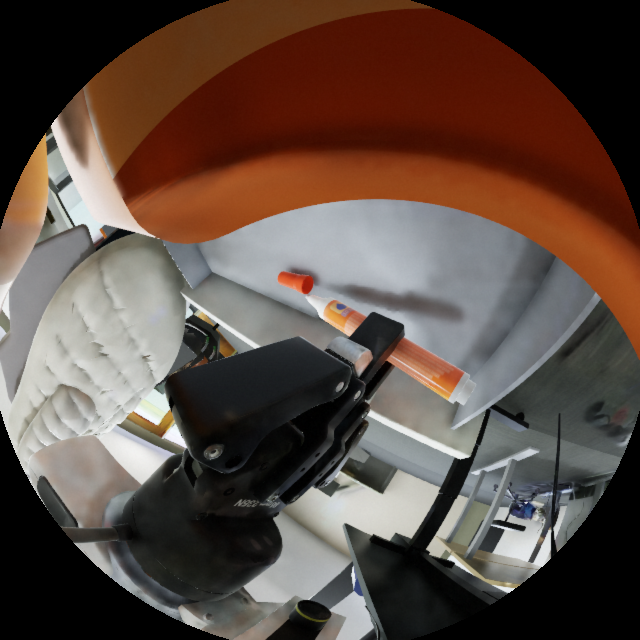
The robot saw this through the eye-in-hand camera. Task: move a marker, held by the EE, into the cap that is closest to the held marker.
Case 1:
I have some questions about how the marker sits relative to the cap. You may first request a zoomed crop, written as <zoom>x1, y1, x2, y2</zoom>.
<zoom>280, 240, 380, 340</zoom>
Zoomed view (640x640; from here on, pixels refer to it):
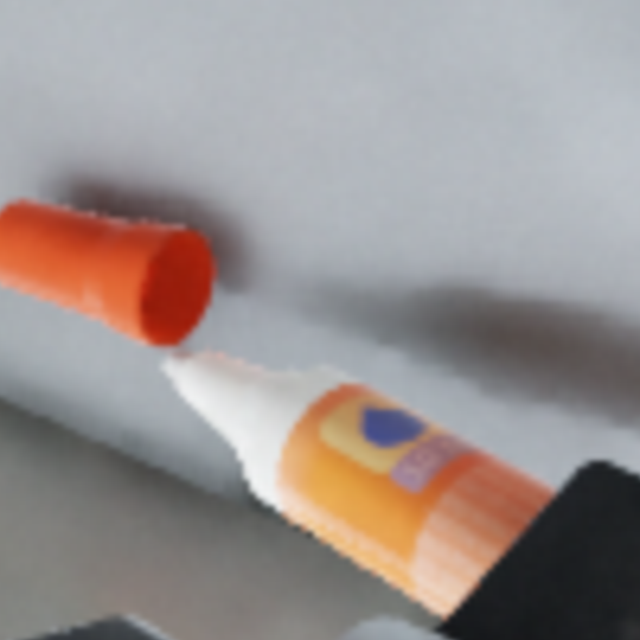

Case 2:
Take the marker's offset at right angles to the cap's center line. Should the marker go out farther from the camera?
No

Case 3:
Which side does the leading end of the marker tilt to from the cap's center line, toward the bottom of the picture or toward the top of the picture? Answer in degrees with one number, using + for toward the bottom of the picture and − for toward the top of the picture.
-8

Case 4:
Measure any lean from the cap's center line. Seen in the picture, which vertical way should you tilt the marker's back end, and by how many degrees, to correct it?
Up, 8°

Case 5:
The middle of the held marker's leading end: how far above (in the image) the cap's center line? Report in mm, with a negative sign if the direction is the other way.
-8.1

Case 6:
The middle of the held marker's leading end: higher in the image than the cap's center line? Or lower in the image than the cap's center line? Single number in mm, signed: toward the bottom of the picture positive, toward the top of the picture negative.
8.1

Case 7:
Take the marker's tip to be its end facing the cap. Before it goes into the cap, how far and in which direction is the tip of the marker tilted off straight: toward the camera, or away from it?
12° away from the camera
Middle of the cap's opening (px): [176, 288]
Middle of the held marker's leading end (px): [172, 359]
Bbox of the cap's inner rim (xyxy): [140, 235, 210, 341]
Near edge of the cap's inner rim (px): [144, 277]
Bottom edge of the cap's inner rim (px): [159, 341]
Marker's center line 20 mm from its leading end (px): [281, 424]
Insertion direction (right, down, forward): [-0.80, -0.31, 0.51]
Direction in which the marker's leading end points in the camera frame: [-0.63, -0.42, 0.65]
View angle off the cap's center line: 53°

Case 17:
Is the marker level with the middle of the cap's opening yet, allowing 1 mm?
Yes
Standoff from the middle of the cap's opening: 0.9 mm
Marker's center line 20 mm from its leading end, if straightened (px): [311, 406]
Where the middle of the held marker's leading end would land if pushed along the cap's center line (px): [165, 357]
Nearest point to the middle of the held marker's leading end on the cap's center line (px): [182, 290]
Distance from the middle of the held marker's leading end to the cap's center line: 8.4 mm
